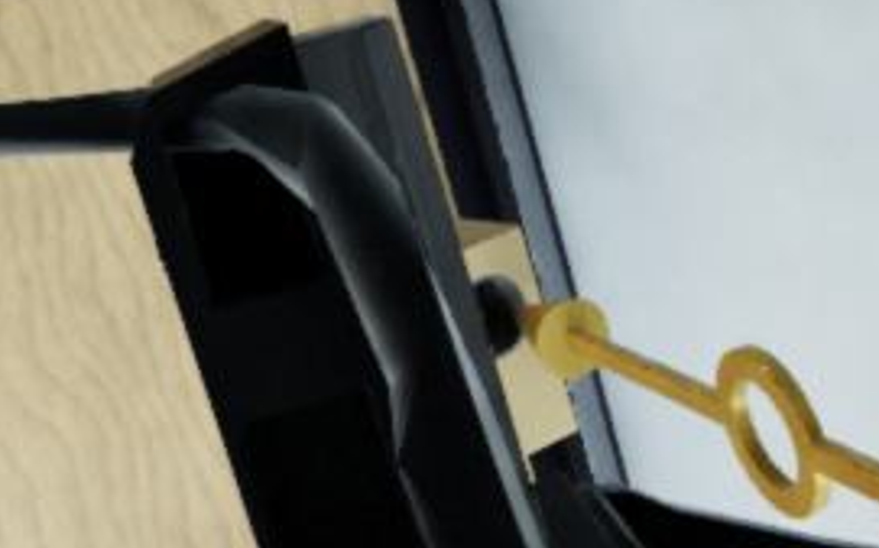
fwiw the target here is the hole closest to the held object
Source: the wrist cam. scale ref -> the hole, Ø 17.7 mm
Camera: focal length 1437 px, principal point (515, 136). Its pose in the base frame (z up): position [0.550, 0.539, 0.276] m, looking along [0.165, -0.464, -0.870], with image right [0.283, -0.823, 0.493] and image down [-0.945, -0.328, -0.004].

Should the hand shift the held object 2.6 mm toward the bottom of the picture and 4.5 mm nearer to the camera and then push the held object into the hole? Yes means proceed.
No. Tilt the held object's rear end 5° toward the top of the picture and 8° further from the camera, pivoting on its leading end. Then make that move, and slide it straight in.

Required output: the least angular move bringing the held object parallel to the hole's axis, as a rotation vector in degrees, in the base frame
[7, 6, 0]

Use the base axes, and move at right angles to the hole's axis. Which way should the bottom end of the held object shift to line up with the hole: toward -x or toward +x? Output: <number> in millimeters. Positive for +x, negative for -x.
-3.0

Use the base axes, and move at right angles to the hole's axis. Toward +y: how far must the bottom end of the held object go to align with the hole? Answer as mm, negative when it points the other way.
4.2

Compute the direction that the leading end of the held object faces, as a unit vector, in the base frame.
[0.10, -0.12, -0.99]
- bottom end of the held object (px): (515, 311)
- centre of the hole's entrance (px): (491, 317)
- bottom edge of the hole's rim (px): (483, 356)
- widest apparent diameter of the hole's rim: 78 px
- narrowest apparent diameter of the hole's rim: 67 px
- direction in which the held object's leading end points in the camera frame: [-0.35, -0.05, 0.93]
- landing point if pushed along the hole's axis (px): (510, 310)
